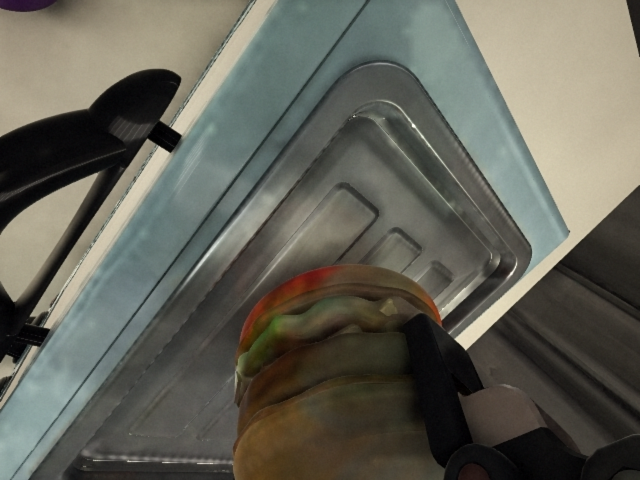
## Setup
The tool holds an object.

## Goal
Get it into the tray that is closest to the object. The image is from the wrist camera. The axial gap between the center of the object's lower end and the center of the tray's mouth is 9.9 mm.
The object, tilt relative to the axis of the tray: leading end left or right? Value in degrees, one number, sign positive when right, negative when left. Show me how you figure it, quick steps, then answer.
Leading end at x=339, y=332
30 mm back along its center line: x=354, y=408
If it were straight, that would be at x=373, y=401
The difference has a component of 20.0 px left
At about 3.06 px/mm, that's 20.0 / 3.06 = 6.5 mm
Its tail end leans asin(6.5 / 30) = 13° that way, so its leading end points right
So: 13

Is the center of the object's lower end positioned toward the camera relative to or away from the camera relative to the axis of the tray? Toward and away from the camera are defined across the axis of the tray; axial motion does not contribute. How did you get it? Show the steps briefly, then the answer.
Leading end at x=339, y=332, tray at x=308, y=367
Gap along the axis ≈ 9.9 mm
Pushed straight in, it lands at x=330, y=315
Its miss has a component of 38.4 px toward the camera
Scale that way ≈ 1.34 px/mm
Offset = 38.4 / 1.34 = 28.7 mm
So: Toward
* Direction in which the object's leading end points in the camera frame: [-0.11, -0.57, 0.81]
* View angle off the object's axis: 54°
